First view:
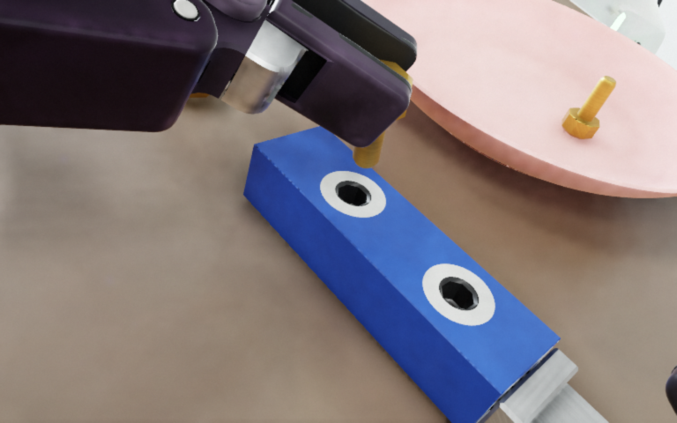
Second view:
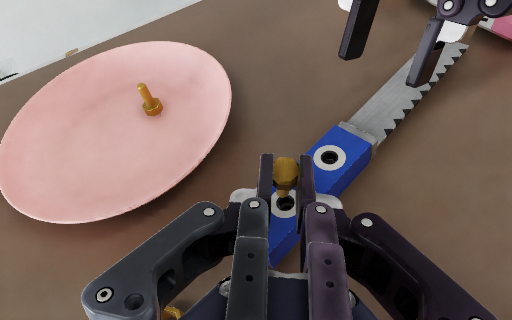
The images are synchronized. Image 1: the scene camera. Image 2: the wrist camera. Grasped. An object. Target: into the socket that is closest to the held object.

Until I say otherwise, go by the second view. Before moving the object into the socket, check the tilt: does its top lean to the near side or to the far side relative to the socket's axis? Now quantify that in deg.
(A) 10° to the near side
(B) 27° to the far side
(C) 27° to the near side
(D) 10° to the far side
A
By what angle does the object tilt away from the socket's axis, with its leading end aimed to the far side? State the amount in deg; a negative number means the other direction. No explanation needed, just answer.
+10
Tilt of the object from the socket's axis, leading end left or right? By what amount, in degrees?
Left, 8°
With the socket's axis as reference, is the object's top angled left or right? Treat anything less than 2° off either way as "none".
Right
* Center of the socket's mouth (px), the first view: [353, 193]
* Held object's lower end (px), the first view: [365, 161]
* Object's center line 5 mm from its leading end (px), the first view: [367, 149]
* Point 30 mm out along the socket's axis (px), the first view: [384, 112]
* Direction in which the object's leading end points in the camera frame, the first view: [-0.10, 0.63, 0.77]
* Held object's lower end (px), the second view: [282, 192]
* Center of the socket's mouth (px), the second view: [285, 202]
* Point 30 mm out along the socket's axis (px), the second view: [279, 175]
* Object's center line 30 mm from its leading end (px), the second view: [285, 170]
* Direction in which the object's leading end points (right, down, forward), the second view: [0.02, 0.47, 0.88]
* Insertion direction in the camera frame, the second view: [0.18, 0.59, 0.79]
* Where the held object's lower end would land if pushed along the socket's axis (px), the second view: [284, 202]
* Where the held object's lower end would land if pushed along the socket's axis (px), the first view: [353, 192]
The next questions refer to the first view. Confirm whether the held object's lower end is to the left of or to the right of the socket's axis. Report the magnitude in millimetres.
Left, 0.2 mm
